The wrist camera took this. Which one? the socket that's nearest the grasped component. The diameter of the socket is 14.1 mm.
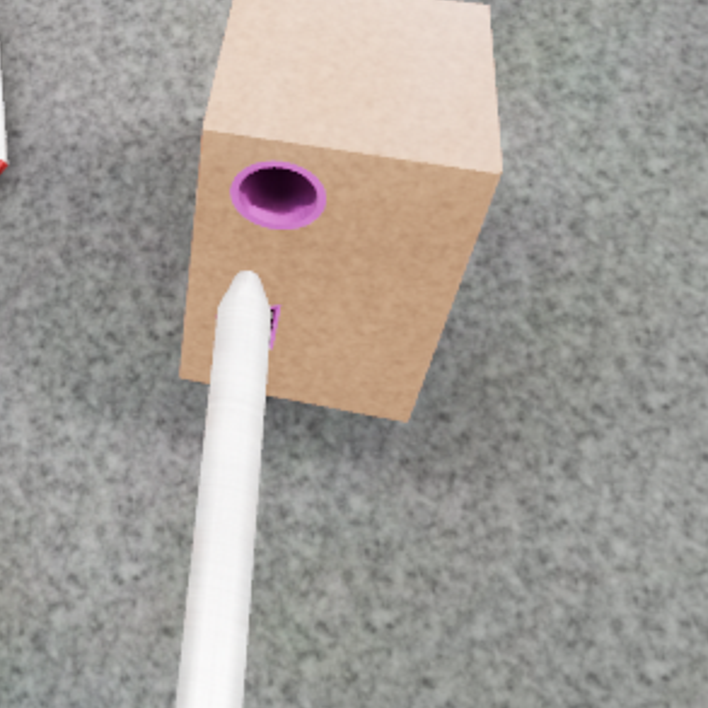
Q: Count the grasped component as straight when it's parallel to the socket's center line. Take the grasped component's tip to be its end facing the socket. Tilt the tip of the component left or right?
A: Right
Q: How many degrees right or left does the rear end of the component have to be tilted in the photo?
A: 3.4° left.
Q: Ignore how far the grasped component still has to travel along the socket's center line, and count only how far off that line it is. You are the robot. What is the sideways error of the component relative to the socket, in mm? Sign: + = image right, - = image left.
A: -3.0 mm
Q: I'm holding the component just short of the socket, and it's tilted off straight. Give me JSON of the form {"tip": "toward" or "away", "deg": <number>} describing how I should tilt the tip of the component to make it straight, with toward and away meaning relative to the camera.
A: {"tip": "away", "deg": 11.2}
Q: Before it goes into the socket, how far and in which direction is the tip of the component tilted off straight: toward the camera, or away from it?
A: 11.2° toward the camera
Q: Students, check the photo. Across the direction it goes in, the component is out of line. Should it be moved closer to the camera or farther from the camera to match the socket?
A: Closer
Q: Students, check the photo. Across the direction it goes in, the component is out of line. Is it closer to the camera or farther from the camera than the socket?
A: Farther
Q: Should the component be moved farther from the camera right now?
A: No
